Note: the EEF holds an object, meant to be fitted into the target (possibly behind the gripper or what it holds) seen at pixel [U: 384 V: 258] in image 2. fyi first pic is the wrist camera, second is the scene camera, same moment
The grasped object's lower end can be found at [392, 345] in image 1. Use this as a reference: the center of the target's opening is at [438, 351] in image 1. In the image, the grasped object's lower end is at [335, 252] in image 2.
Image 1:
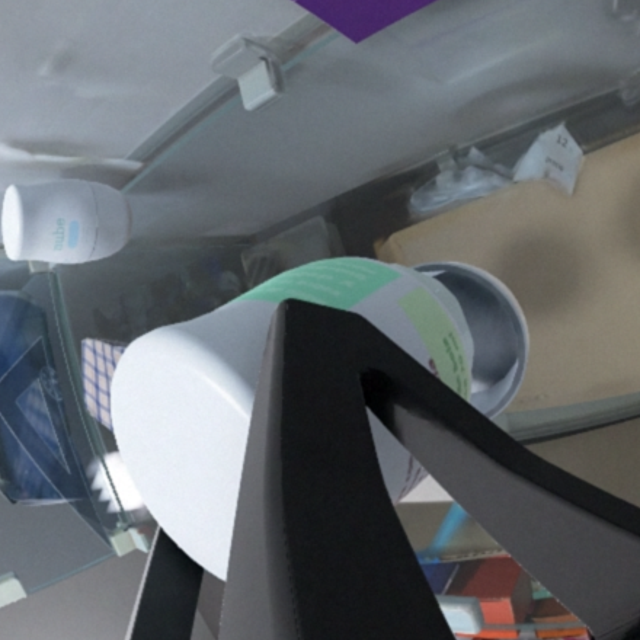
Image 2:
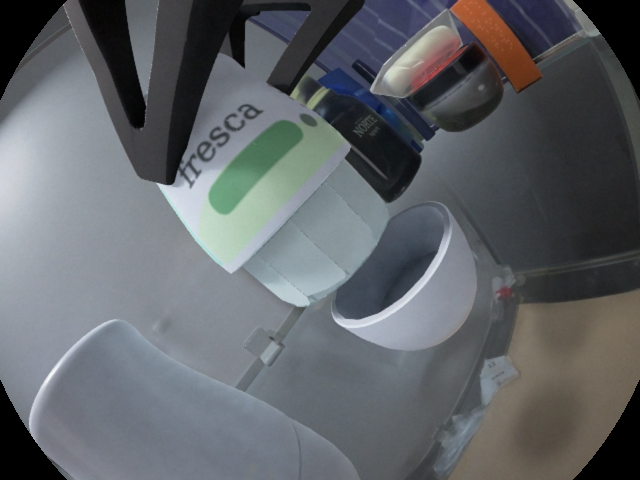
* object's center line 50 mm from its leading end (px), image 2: [224, 147]
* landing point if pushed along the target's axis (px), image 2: [363, 276]
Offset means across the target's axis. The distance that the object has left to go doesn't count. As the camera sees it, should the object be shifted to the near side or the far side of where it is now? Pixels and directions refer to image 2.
the near side
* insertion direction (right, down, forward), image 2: [0.74, 0.65, 0.19]
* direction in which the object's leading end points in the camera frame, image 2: [0.71, 0.67, 0.23]
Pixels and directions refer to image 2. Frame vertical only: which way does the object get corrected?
Toward the top
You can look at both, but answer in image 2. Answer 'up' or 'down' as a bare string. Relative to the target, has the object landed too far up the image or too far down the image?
down
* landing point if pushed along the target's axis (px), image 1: [411, 334]
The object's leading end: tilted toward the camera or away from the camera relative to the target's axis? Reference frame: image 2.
away
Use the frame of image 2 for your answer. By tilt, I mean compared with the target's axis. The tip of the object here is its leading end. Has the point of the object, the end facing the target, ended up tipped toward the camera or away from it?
Away from it
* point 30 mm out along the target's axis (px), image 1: [397, 384]
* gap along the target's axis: 13 mm
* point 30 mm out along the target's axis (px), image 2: [318, 196]
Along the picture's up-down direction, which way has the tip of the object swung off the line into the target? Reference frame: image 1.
Upward
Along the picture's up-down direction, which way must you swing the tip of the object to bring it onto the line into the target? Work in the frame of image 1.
Downward
